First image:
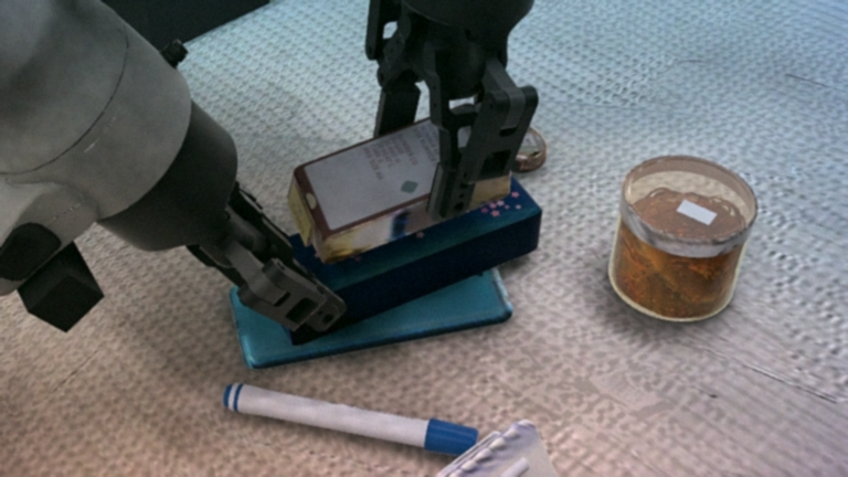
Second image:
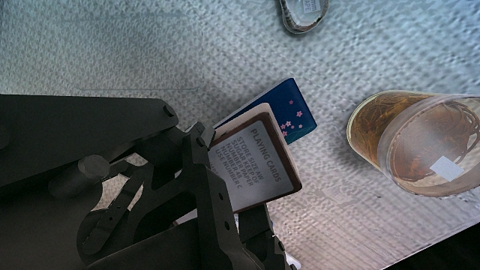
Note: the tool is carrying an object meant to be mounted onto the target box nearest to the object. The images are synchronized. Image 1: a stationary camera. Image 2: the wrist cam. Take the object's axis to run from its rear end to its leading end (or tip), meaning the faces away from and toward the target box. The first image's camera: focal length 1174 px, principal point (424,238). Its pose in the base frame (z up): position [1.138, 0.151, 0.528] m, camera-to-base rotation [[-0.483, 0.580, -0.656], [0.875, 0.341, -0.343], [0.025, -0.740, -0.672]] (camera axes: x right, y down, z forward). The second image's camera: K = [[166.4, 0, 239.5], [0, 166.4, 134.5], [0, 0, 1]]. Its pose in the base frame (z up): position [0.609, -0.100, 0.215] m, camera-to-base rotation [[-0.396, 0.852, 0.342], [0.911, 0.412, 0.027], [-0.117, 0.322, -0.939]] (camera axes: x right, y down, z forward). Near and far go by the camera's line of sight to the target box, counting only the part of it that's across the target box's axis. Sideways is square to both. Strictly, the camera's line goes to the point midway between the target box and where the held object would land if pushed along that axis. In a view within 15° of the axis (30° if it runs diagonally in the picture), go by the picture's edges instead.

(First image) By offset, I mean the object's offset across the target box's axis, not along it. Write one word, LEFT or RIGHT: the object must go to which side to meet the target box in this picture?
RIGHT
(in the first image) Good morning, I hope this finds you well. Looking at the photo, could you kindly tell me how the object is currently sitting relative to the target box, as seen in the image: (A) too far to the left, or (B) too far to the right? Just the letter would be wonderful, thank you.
A
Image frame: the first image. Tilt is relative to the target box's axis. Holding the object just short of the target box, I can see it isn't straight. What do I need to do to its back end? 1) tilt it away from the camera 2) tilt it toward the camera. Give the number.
1
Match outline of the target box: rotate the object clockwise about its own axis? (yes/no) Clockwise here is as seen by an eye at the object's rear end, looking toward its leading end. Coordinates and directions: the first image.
no
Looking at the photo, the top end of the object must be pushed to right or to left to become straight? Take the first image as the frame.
right
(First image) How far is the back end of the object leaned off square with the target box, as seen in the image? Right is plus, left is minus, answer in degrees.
-2.7°
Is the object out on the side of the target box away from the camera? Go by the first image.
No
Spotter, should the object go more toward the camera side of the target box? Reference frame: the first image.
No
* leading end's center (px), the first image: (401,195)
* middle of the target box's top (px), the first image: (403,228)
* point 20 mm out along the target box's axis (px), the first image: (403,202)
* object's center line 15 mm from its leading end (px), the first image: (400,176)
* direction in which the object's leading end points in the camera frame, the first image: [0.02, 0.68, 0.74]
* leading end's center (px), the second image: (220,166)
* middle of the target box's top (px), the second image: (227,151)
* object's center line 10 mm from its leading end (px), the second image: (217,174)
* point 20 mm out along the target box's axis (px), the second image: (223,160)
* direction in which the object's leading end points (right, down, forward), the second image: [0.16, -0.41, 0.90]
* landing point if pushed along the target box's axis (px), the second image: (227,153)
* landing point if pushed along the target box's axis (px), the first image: (401,230)
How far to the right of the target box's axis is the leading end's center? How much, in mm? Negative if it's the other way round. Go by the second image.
0.0
